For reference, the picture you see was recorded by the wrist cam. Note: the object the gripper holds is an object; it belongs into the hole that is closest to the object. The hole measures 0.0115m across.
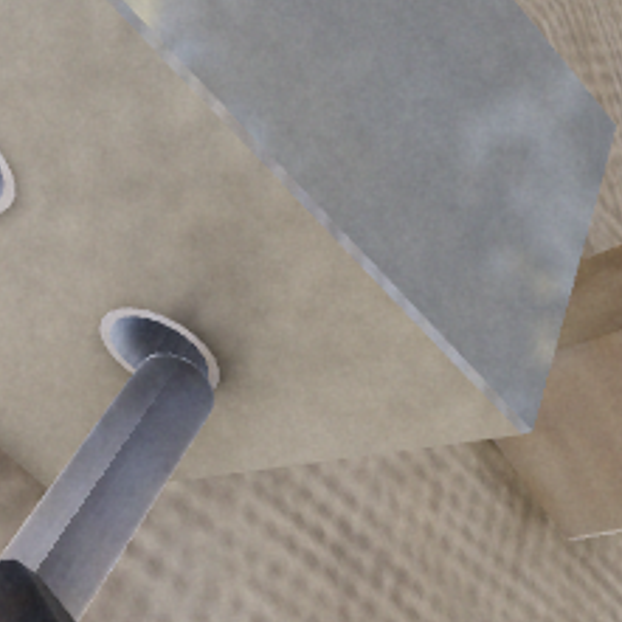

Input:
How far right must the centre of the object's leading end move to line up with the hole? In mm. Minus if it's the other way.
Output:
-3.5
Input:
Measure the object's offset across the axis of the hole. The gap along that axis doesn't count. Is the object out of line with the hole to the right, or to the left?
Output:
right
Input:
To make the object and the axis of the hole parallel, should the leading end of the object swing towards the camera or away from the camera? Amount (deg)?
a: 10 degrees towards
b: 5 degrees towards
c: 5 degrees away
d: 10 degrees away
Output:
b
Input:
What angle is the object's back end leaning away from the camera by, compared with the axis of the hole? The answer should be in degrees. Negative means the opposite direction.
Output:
-5
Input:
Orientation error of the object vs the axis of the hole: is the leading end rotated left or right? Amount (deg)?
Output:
right, 5 degrees
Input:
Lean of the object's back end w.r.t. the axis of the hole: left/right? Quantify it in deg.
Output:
left, 5 degrees
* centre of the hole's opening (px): (158, 353)
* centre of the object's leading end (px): (182, 377)
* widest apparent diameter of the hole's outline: 110 px
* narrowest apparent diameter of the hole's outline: 55 px
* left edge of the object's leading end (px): (148, 354)
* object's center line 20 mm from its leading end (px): (84, 522)
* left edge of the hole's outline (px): (110, 326)
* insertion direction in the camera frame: [0.46, -0.70, 0.54]
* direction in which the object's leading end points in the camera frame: [0.52, -0.61, 0.60]
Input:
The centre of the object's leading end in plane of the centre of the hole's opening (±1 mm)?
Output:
yes
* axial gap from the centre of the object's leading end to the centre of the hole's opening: 1.0 mm
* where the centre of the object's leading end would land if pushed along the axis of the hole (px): (186, 370)
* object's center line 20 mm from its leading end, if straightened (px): (96, 538)
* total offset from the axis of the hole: 3.5 mm
